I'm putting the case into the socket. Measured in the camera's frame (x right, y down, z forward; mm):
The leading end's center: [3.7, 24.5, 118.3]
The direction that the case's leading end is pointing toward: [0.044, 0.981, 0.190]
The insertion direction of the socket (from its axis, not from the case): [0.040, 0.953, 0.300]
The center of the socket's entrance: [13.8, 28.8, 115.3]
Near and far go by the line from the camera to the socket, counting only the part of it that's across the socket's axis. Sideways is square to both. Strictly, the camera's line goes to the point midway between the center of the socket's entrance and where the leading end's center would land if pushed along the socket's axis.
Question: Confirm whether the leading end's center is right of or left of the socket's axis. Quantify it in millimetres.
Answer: 10.1 mm left

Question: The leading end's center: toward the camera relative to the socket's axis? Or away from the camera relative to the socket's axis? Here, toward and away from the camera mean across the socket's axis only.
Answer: away

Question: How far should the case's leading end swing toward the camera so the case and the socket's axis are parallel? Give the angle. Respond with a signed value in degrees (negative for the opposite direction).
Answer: -6

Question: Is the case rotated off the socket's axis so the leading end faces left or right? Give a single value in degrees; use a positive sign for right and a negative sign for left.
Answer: 1
